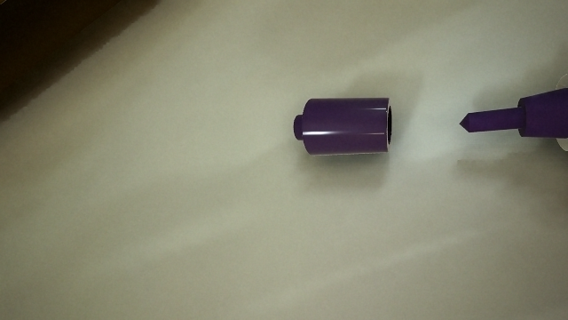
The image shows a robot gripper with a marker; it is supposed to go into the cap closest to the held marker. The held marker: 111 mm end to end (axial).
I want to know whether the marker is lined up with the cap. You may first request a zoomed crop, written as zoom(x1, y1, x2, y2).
zoom(298, 0, 568, 270)
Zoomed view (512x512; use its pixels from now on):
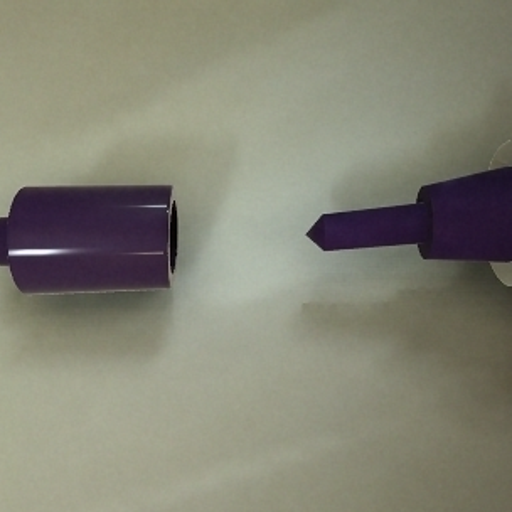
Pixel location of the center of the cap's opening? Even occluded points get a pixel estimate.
(173, 237)
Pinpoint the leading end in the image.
(305, 234)
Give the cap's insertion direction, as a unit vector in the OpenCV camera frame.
[-0.88, -0.03, 0.47]
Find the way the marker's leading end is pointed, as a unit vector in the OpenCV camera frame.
[-0.84, 0.04, 0.54]
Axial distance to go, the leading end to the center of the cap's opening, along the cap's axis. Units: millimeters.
16.7 mm
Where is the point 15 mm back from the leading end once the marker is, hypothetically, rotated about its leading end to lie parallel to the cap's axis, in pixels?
(453, 230)
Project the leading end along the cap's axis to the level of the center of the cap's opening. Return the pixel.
(173, 238)
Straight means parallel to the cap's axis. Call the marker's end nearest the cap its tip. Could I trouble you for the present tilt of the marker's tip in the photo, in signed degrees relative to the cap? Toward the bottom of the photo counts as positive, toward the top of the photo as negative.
+5°
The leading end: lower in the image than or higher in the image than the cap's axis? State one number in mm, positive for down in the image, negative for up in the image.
0.1
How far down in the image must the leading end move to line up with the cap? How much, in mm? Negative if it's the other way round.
-0.1
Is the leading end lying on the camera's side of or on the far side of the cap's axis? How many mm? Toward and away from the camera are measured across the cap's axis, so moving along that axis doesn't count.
Unclear from this view: probably between 6.0 mm to the camera's side and 5.0 mm to the far side. I'd look again from closer, or from another side.
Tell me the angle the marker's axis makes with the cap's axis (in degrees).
7°
